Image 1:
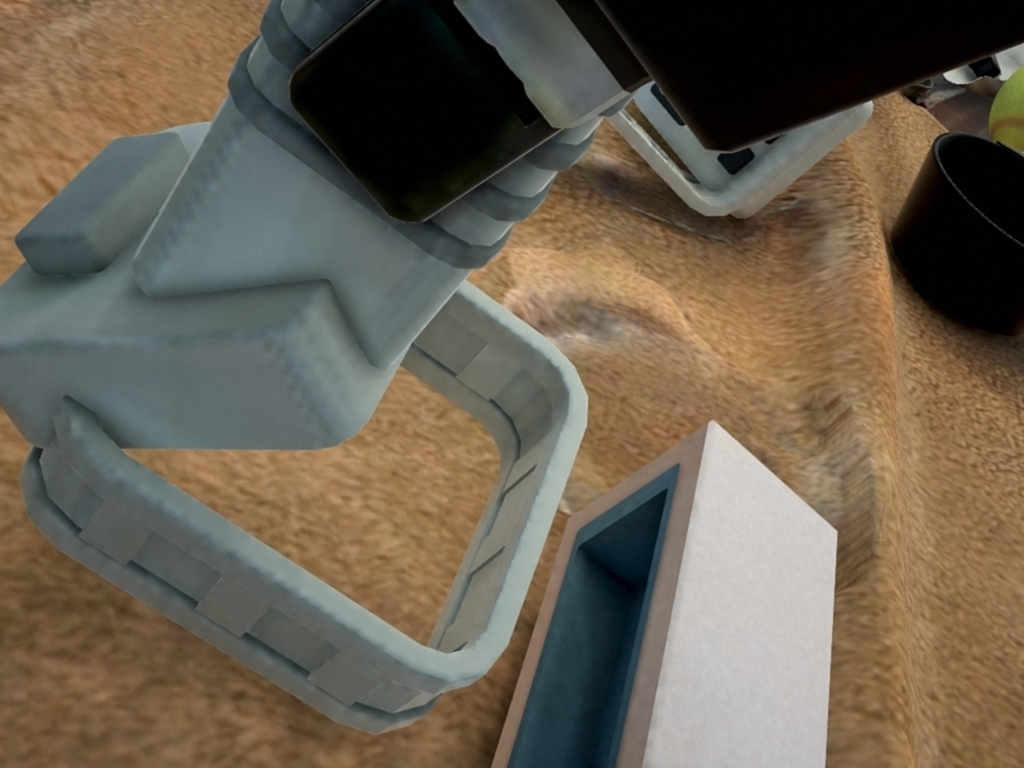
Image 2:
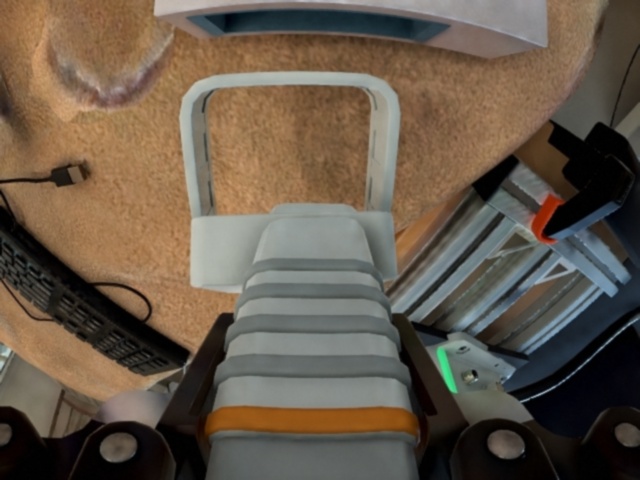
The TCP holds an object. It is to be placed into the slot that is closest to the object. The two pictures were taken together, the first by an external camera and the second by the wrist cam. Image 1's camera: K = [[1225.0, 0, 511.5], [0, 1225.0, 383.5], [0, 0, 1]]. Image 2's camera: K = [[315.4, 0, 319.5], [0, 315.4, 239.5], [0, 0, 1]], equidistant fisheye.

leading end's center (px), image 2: [289, 72]
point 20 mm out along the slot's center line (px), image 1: [498, 596]
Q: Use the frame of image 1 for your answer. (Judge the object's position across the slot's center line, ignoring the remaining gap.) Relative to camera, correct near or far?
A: Near
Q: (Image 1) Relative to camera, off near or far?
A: Far
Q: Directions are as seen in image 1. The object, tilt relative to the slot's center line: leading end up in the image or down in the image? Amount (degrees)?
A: up, 5°
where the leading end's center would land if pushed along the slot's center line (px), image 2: [292, 20]
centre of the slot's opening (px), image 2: [318, 21]
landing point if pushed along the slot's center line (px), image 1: [597, 623]
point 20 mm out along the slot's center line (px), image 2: [315, 72]
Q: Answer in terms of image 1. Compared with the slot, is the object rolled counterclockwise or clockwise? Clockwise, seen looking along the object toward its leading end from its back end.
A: clockwise
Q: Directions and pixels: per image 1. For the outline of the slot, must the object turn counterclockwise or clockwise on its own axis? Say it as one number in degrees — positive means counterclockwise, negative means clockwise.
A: 6
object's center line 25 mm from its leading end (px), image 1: [395, 476]
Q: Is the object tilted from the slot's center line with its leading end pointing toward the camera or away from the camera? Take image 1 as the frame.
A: toward
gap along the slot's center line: 20 mm
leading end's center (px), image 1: [513, 555]
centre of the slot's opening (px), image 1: [583, 665]
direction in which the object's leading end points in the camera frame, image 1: [0.80, 0.57, 0.20]
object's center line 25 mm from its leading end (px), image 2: [289, 138]
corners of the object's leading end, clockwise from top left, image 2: [197, 76], [383, 75], [365, 75], [213, 77]
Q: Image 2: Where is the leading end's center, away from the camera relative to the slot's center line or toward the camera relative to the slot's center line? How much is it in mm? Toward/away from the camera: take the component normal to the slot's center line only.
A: 0 mm
